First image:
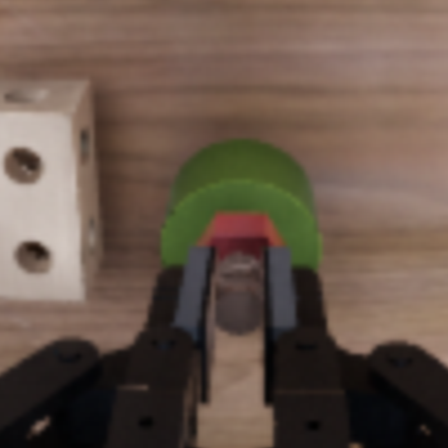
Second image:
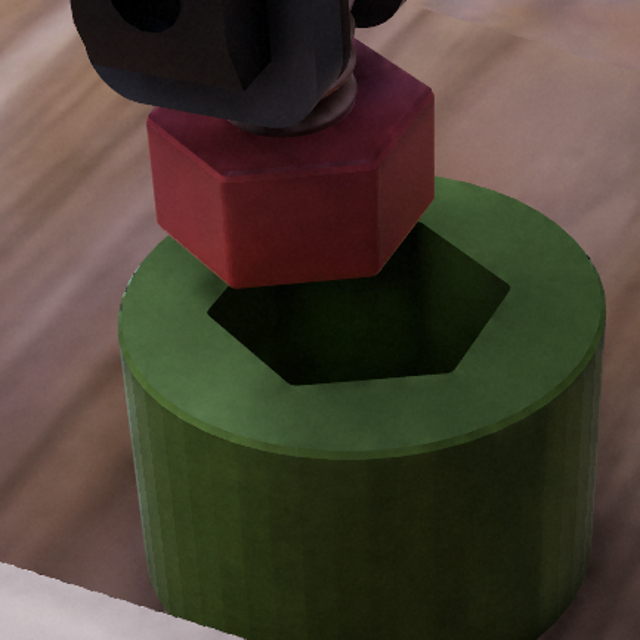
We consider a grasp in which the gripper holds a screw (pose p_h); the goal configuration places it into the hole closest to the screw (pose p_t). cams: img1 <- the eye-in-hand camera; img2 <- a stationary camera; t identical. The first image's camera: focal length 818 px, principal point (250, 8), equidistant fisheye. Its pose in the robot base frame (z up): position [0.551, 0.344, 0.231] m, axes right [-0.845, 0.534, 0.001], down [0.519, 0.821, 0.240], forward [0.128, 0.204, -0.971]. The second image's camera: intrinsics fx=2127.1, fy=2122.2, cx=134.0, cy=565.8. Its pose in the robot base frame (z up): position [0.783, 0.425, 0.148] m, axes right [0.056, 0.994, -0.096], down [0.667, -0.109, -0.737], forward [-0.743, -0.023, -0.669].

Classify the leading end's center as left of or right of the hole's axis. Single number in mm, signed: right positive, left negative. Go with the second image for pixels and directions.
-5.5

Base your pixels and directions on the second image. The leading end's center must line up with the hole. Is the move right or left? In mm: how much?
5.5 mm right

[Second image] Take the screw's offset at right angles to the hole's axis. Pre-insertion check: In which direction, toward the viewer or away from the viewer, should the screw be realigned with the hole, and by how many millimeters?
Toward the viewer, 3.1 mm

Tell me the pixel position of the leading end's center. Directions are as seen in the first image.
(241, 248)

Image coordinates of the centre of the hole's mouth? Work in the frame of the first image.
(240, 253)

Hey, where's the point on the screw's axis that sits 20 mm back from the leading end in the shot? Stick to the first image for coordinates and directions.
(239, 288)

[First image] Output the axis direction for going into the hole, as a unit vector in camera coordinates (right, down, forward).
[0.00, -0.24, 0.97]

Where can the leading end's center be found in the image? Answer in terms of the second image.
(295, 215)

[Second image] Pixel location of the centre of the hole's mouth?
(358, 300)

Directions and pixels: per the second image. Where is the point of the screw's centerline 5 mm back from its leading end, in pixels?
(293, 170)

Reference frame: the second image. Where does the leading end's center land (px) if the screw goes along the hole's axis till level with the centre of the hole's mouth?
(299, 284)

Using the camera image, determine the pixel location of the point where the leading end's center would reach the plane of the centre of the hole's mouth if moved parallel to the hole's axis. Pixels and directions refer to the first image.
(241, 234)
